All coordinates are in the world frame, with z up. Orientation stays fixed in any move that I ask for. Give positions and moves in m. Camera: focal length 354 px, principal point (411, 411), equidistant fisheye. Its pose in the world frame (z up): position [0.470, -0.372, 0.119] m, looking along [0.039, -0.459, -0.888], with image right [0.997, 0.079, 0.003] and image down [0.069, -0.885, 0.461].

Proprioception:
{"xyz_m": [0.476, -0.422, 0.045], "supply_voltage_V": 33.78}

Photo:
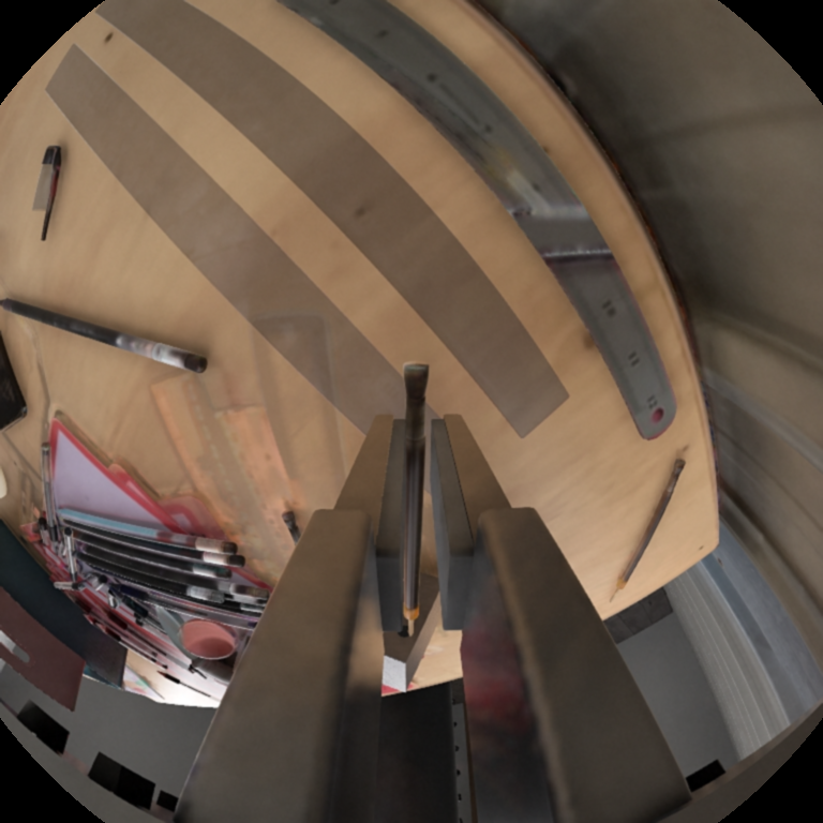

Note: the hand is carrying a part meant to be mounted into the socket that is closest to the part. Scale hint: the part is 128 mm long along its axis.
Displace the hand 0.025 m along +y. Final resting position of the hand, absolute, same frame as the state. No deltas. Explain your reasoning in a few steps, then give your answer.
Now at [0.476, -0.422, 0.045]
Move by [0.000, 0.025, 0.000]
x: 0.476 + 0.000 = 0.476
y: -0.422 + 0.025 = -0.397
z: 0.045 + 0.000 = 0.045
So: [0.476, -0.397, 0.045]
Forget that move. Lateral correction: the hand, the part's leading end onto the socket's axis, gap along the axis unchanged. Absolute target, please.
[0.473, -0.422, 0.042]
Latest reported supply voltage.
33.78 V
